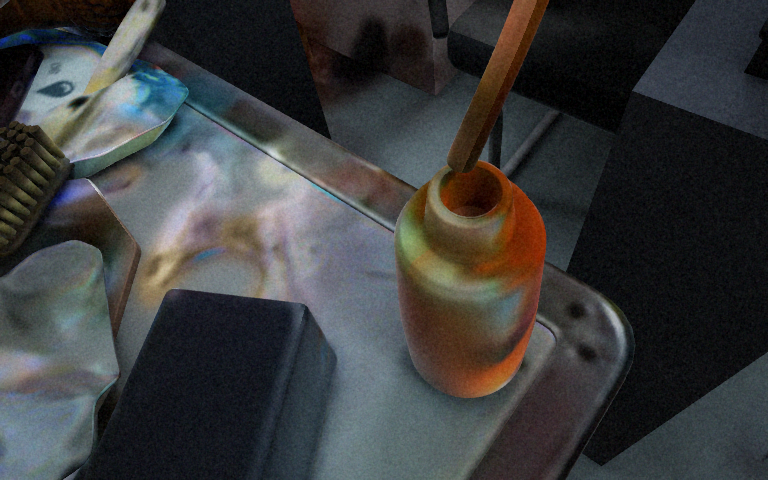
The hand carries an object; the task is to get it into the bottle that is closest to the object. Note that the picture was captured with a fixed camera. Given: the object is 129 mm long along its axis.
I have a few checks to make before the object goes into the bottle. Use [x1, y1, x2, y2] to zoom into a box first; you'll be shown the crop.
[350, 50, 550, 250]
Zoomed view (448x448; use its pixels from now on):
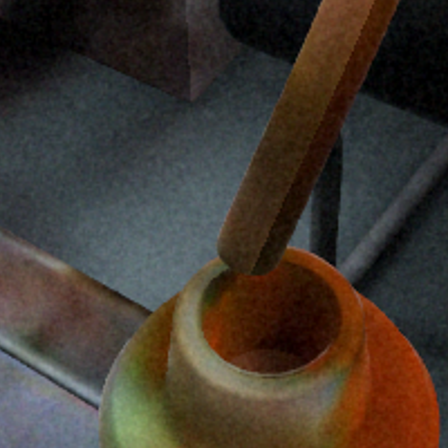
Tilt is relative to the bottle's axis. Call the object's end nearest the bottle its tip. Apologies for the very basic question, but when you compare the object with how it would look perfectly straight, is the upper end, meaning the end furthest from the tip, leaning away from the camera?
Yes
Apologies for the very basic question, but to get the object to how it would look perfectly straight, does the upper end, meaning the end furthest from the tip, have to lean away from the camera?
No
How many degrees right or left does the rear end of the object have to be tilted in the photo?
14° left.
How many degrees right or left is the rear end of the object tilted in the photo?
14° right.
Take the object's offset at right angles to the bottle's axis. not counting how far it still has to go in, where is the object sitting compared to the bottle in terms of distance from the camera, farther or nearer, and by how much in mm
farther, 2 mm
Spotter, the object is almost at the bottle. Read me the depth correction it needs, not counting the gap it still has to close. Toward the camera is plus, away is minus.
+2 mm
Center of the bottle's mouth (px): (268, 315)
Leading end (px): (245, 257)
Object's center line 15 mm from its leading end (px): (286, 139)
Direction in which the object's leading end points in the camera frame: [-0.14, 0.62, 0.77]
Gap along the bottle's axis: 7 mm
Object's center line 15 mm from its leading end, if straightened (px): (246, 152)
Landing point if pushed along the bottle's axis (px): (245, 298)
